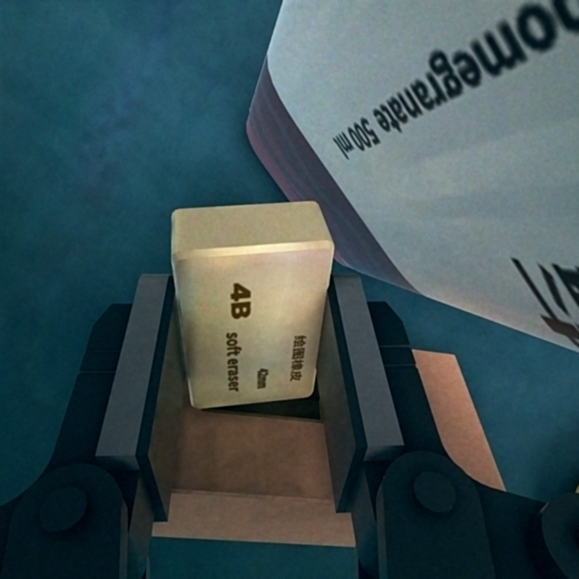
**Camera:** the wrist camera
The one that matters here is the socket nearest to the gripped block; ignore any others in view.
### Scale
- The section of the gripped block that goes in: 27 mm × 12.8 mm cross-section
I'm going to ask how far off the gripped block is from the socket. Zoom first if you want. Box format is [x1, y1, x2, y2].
[60, 180, 390, 510]
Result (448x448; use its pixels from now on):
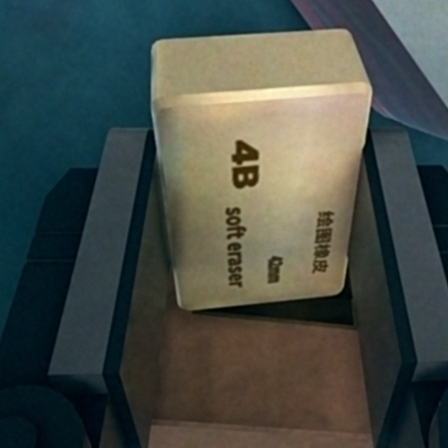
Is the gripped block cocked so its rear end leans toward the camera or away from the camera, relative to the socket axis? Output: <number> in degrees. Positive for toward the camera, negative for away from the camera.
4
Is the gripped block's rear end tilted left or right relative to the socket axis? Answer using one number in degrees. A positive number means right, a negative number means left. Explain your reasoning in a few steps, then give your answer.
Leading end at [259, 274]
30 mm back along its center line: [256, 143]
If it were straight, that would be at [296, 143]
The difference has a component of 37.5 px left
At about 7.19 px/mm, that's 37.5 / 7.19 = 5.2 mm
Its rear end leans asin(5.2 / 30) = 10° that way, so its leading end points right
Answer: -10
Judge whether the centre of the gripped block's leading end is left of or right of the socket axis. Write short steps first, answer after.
Leading end at [259, 274], socket at [293, 275]
Gap along the axis ≈ 4.4 mm
Pushed straight in, it lands at [254, 290]
Its miss has a component of 32.8 px left
Scale that way ≈ 5.67 px/mm
Offset = 32.8 / 5.67 = 5.8 mm
Answer: Left
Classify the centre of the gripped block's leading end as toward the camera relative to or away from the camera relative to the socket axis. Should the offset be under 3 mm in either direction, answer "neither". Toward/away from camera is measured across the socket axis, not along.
Toward
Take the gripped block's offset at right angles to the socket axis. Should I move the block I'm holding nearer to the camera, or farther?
I should move it farther.
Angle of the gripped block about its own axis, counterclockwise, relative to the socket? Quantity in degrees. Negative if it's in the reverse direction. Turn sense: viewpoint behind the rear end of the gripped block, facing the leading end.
8
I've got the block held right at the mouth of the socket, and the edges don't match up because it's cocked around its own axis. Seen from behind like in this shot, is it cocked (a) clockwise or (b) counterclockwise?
b
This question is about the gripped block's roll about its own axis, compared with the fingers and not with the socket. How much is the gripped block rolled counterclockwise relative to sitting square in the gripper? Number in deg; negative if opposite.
6
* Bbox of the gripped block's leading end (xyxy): [178, 237, 344, 317]
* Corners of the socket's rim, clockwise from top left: [207, 225], [375, 246], [386, 329], [197, 310]
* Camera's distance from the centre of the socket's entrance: 12.1 cm
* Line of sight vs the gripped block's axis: 36°
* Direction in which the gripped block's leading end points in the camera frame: [-0.04, 0.73, 0.68]
